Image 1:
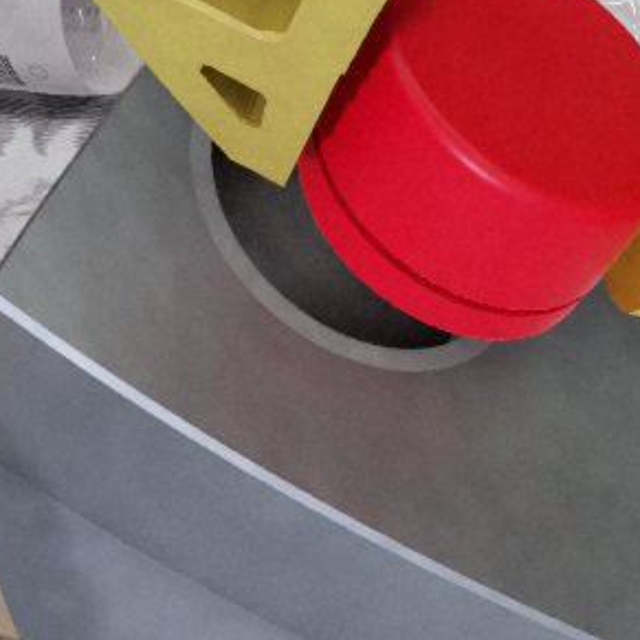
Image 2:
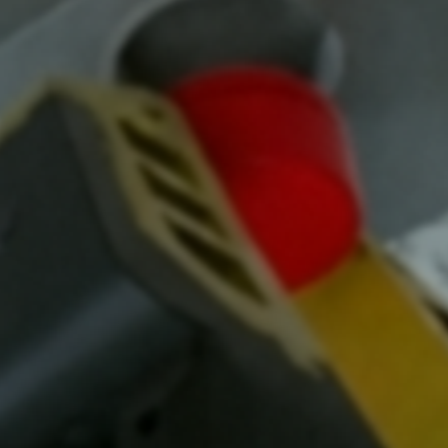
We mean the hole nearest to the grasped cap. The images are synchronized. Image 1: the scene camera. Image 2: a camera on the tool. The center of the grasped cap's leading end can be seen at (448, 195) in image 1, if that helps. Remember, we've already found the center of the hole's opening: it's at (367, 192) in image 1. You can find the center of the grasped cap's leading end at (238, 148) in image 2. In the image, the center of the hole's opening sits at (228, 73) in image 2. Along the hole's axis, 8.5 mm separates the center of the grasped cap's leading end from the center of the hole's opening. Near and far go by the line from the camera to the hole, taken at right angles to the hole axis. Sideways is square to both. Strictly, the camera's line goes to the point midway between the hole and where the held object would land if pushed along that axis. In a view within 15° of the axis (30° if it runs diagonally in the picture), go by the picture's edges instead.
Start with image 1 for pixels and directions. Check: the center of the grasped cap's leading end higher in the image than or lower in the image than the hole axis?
Lower
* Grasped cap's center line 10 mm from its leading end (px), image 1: (502, 120)
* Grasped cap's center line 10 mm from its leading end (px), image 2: (245, 201)
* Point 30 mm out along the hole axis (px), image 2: (253, 245)
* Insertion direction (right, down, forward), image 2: [-0.14, -0.67, 0.73]
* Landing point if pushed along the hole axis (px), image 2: (232, 104)
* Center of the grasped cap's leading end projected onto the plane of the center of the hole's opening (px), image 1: (405, 247)

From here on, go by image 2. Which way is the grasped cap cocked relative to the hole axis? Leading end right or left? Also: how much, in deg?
0°
